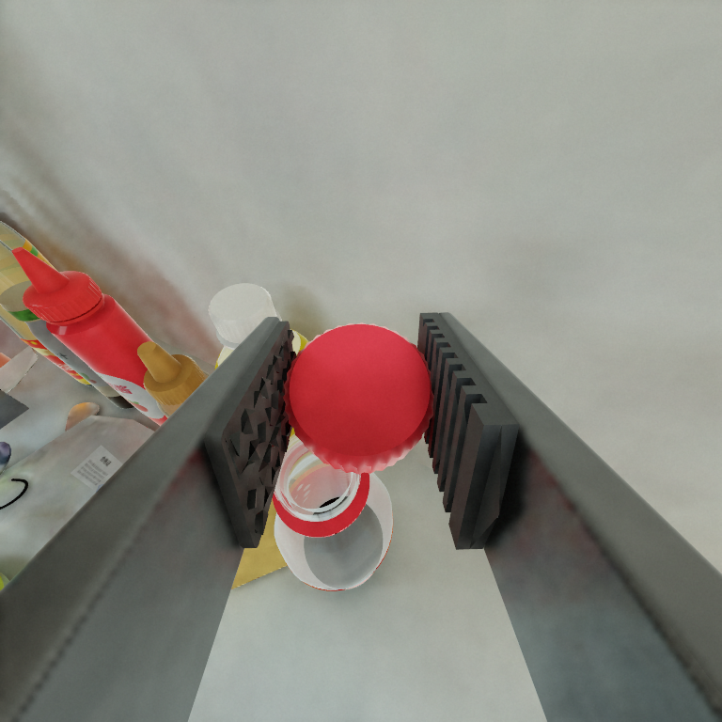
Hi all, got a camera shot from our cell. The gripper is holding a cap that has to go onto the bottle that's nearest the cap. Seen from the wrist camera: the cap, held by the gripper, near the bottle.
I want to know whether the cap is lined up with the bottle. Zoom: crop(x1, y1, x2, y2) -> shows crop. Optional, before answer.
crop(220, 290, 490, 560)
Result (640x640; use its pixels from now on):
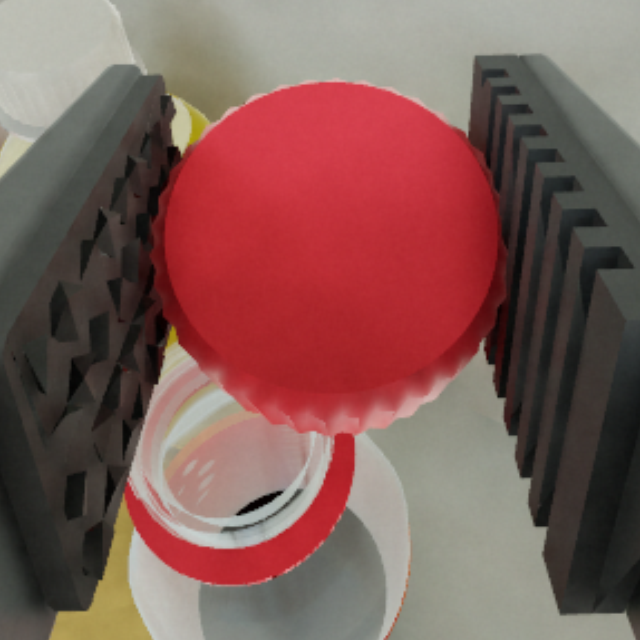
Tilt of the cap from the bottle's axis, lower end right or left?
Right
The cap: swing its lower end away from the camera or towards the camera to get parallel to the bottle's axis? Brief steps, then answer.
If it were straight, the cap would be seen about 28° from end-on
It's seen about 17° from end-on
Its rear end leans 28 - 17 = 11° towards the camera, so its lower end points away from the camera
Answer: Towards
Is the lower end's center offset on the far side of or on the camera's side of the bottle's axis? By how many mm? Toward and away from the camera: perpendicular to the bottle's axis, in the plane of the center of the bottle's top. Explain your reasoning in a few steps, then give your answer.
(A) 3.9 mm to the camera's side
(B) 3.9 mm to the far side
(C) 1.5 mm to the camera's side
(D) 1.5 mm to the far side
Lower end at (333, 280), bottle at (227, 418)
Gap along the axis ≈ 22.8 mm
Pushed straight on, it lands at (334, 364)
Its miss has a component of 30.3 px away from the camera
Scale that way ≈ 7.8 px/mm
Offset = 30.3 / 7.8 = 3.9 mm
Answer: B
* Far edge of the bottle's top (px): (215, 325)
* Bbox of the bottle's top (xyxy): [122, 323, 329, 532]
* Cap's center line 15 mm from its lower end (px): (331, 227)
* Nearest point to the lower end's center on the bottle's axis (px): (197, 343)
